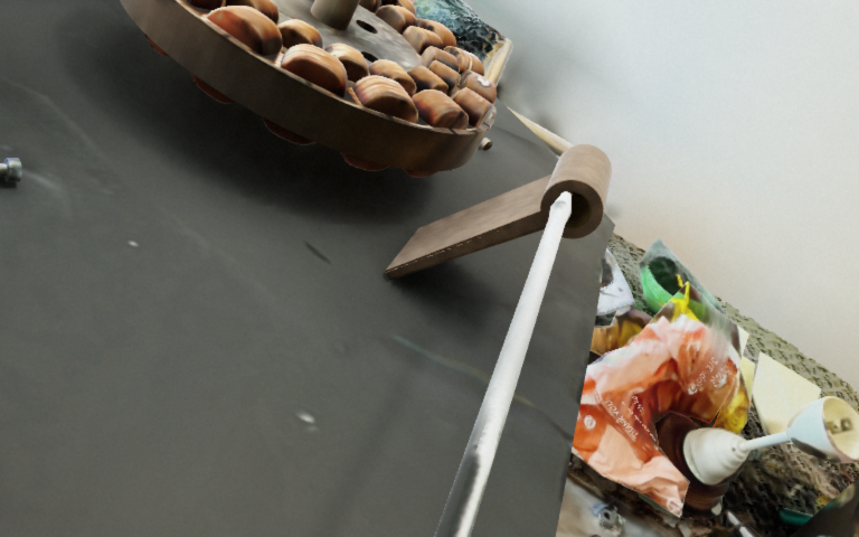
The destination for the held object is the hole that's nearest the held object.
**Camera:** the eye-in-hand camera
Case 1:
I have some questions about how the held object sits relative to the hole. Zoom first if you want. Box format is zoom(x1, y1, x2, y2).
zoom(490, 120, 640, 270)
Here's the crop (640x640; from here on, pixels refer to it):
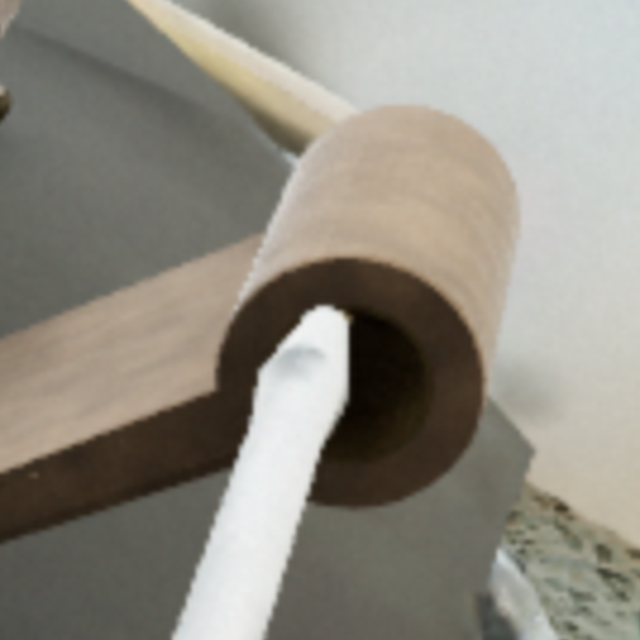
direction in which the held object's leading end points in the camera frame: [0.26, -0.41, 0.88]
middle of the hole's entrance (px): x=348, y=385
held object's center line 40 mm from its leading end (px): x=247, y=567
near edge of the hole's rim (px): x=372, y=313
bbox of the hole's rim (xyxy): [270, 310, 427, 458]
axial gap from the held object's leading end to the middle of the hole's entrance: 8.3 mm
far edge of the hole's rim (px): x=325, y=455
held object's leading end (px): x=324, y=329
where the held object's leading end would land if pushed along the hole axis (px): x=337, y=291
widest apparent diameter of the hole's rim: 158 px
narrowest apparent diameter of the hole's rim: 147 px

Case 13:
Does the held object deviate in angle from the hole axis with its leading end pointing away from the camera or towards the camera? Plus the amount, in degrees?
towards, 1°

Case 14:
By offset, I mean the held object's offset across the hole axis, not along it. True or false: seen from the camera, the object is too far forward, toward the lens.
True

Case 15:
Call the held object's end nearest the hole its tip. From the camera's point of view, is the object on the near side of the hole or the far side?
The near side.
